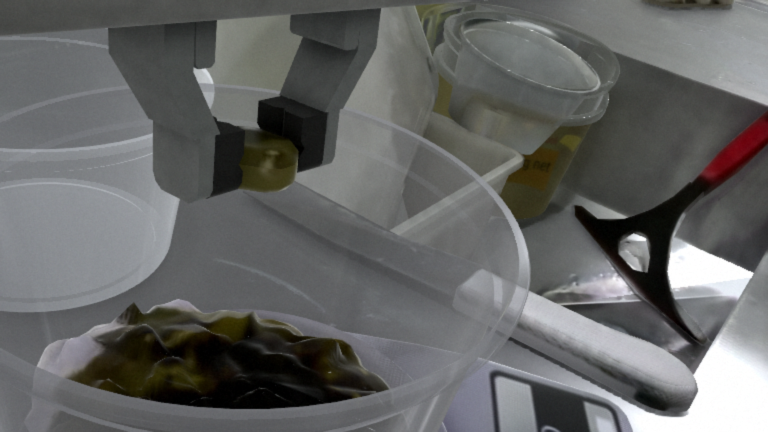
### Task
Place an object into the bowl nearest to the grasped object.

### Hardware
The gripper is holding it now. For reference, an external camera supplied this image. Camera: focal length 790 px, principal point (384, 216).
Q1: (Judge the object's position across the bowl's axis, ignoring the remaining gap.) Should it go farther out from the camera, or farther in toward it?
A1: Farther in toward the camera, 8.3 mm.

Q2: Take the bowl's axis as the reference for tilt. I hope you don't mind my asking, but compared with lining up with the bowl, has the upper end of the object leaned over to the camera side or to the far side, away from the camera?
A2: Far side

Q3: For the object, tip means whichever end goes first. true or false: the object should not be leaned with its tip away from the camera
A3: false

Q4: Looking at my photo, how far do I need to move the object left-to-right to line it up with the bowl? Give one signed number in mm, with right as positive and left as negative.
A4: -1.3 mm

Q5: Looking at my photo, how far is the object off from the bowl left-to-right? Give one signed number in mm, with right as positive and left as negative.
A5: +1.3 mm

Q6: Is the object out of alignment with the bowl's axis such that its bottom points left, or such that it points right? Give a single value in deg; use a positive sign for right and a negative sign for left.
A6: 2.3

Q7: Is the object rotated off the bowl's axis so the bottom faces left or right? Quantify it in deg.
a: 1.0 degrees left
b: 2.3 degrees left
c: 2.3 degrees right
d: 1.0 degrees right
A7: c
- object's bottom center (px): (248, 176)
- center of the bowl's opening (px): (241, 201)
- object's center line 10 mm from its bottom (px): (250, 141)
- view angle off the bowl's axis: 59.1 degrees
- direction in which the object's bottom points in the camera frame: [-0.12, 0.91, 0.40]
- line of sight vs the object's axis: 68.4 degrees
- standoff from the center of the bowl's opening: 0.32 cm
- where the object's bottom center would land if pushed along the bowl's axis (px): (247, 186)
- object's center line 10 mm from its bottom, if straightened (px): (252, 143)
